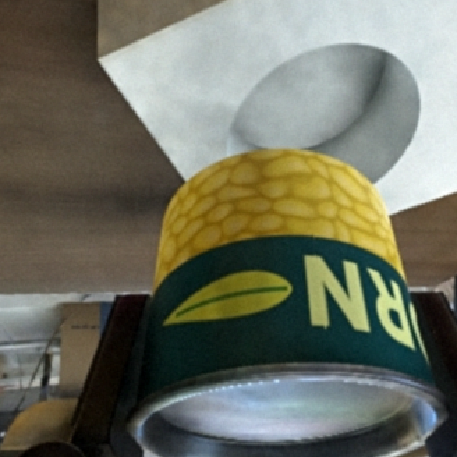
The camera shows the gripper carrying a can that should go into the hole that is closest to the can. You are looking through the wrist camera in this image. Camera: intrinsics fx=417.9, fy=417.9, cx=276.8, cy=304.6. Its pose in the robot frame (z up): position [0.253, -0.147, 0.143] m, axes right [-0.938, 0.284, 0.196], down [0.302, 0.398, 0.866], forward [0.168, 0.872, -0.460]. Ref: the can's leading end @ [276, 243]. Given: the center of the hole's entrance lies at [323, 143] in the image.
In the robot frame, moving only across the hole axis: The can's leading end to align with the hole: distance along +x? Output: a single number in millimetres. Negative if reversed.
-22

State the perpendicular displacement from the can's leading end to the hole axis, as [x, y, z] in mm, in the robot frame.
[-22.4, 5.9, 0.0]

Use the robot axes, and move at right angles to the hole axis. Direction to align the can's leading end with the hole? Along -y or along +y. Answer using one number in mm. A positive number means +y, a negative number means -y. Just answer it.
6

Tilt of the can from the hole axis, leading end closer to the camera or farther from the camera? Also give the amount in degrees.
Farther, 8.3°

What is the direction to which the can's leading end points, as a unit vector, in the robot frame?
[-0.11, 0.15, -0.98]

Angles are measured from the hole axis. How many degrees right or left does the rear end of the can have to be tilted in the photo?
6.8° right.

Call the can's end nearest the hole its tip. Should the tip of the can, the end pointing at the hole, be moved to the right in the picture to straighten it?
No

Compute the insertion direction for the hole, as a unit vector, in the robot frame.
[0.00, 0.00, -1.00]

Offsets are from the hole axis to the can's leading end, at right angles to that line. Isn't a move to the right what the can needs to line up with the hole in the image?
Yes

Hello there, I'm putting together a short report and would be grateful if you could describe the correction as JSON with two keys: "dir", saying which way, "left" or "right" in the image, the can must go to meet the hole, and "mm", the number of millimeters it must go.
{"dir": "right", "mm": 23}

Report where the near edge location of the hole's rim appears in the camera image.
[305, 51]

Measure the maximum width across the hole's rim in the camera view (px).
205 px

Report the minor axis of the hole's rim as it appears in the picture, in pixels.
151 px

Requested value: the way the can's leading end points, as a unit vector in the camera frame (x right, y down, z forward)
[-0.04, -0.83, 0.56]

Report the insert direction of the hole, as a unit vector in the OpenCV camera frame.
[-0.20, -0.87, 0.46]

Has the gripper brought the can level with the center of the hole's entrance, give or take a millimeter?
No

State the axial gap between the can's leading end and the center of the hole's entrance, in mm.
36 mm

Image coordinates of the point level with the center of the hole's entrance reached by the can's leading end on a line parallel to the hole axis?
[254, 155]
